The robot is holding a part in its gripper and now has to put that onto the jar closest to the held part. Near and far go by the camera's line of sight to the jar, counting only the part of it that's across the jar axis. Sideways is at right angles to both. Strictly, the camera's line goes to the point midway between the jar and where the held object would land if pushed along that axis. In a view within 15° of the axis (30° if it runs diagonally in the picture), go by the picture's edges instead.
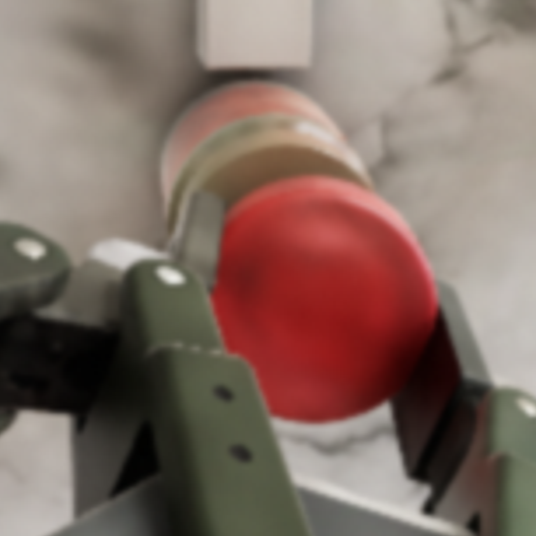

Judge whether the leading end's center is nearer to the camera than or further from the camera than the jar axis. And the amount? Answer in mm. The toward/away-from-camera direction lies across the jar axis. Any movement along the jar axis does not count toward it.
7 mm further
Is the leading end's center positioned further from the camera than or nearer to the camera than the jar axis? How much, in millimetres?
7 mm further
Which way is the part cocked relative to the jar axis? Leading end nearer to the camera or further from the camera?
further
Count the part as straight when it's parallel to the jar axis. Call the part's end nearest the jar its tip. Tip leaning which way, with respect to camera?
Away from the camera.
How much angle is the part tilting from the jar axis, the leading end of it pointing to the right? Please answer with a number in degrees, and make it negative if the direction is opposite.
5
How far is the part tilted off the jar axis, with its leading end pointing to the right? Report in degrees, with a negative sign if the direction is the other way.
5
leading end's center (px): [312, 289]
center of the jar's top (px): [284, 244]
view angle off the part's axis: 20°
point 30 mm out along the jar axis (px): [319, 316]
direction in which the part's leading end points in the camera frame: [-0.07, -0.20, 0.98]
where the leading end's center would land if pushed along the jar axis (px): [302, 269]
